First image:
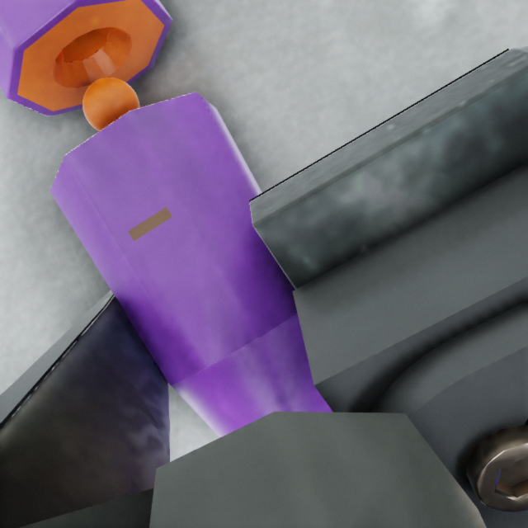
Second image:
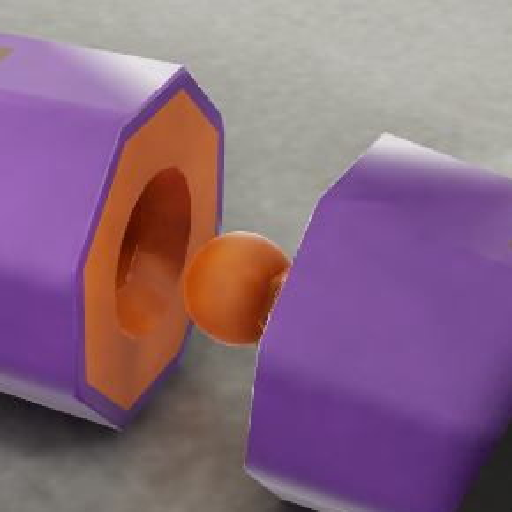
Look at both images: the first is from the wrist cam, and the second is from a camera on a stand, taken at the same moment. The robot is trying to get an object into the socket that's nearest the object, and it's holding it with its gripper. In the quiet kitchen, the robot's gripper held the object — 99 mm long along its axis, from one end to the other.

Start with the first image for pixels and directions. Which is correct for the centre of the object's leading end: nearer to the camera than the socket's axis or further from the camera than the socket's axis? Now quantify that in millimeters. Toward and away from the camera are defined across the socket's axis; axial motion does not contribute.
0.3 mm further
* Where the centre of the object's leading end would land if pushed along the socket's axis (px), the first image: [85, 63]
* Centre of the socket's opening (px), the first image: [92, 58]

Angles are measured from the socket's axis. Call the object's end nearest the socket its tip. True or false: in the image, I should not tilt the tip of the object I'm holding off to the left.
False
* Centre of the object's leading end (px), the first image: [97, 83]

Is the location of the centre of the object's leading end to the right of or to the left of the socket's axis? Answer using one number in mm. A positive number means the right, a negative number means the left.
-1.7

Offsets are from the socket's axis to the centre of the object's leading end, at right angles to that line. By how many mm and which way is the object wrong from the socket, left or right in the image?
1.7 mm left

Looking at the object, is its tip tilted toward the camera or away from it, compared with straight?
toward

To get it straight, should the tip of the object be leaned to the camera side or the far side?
Lean it 4° to the far side.
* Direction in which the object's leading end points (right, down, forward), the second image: [-0.88, -0.36, 0.30]
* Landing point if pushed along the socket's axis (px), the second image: [145, 259]
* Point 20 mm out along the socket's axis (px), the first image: [143, 140]
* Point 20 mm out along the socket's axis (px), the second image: [340, 302]
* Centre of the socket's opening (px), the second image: [153, 252]
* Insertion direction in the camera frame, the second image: [-0.91, -0.29, 0.31]
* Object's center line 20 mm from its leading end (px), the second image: [376, 337]
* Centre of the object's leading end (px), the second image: [190, 271]
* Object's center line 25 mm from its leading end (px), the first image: [160, 190]
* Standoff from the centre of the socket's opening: 4.9 mm

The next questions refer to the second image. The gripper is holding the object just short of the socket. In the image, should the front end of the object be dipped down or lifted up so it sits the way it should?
down

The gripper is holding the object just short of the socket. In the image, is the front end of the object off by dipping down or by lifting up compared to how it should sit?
up
